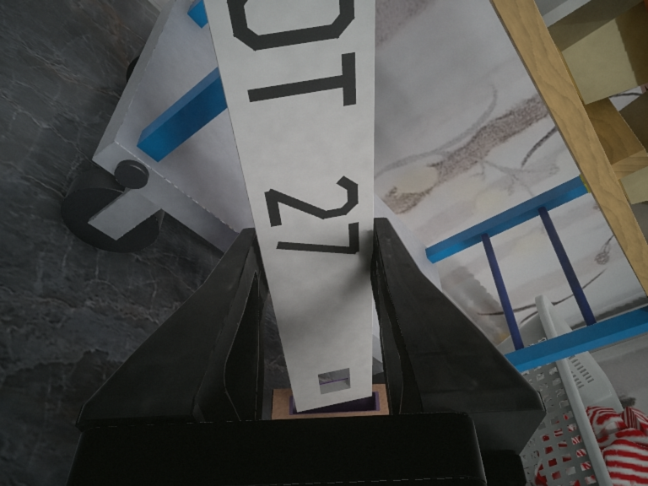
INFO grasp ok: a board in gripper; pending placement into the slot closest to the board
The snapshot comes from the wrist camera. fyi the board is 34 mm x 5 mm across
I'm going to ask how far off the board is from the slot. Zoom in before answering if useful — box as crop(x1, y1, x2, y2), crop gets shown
crop(210, 240, 450, 480)
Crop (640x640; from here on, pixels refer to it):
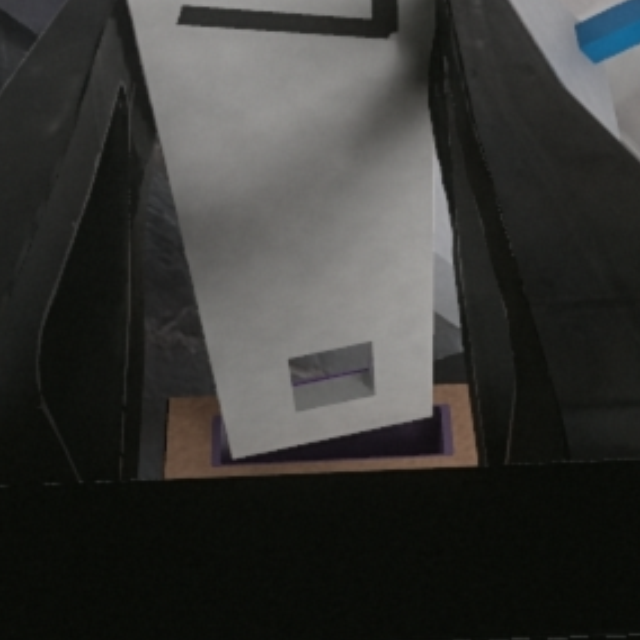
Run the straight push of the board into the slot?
Not yet. Roll the board 10° clockwise, as seen from its back end. Then guide it straight in.
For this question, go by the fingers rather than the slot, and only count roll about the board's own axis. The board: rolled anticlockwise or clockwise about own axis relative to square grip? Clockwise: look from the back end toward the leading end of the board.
anticlockwise
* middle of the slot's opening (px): (331, 435)
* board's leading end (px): (329, 424)
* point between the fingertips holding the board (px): (284, 1)
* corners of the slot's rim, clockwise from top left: (221, 416), (440, 405), (444, 454), (219, 464)
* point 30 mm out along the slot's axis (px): (319, 348)
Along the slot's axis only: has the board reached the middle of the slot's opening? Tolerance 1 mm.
no
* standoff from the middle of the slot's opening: 4.4 mm
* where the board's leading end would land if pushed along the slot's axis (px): (331, 436)
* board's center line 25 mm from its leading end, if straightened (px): (319, 351)
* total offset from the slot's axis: 0.2 mm
